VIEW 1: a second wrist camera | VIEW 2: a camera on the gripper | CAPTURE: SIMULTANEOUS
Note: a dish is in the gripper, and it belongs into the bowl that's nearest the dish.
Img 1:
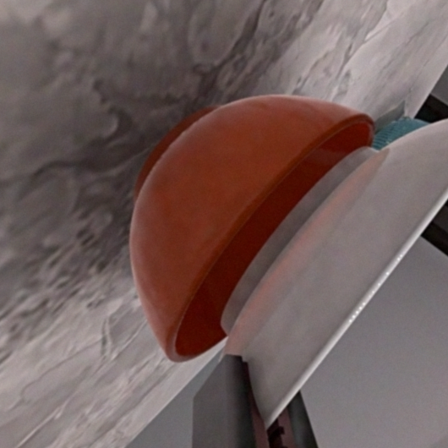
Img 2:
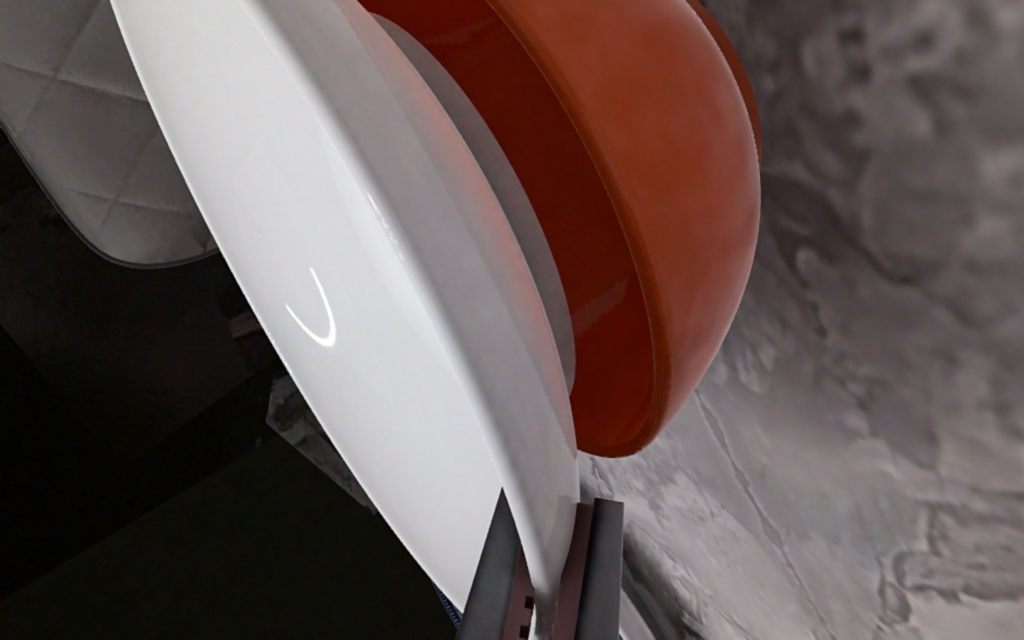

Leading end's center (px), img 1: (301, 238)
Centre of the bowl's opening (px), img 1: (285, 241)
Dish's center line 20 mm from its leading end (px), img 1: (342, 271)
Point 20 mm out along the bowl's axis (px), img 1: (325, 275)
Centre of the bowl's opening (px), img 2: (464, 212)
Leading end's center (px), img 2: (441, 226)
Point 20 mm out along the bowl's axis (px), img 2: (377, 260)
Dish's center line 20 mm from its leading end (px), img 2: (354, 271)
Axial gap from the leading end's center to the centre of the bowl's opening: 4 mm
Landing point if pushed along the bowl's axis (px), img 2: (457, 217)
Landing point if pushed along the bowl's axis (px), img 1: (293, 232)
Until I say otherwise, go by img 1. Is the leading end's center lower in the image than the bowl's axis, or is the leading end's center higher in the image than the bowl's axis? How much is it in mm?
5 mm higher
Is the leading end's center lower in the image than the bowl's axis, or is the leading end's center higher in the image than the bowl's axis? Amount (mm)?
5 mm higher
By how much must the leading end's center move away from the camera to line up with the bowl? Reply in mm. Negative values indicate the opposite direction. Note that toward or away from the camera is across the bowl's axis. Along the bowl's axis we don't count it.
0
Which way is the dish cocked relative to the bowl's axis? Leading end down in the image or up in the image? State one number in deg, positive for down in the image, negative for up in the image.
-0.3
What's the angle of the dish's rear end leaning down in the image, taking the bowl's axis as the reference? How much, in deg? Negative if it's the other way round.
+0.3
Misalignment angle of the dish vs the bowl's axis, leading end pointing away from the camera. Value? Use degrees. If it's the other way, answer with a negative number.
-0.9
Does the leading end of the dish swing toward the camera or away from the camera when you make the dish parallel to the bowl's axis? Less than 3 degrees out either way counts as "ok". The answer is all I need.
ok
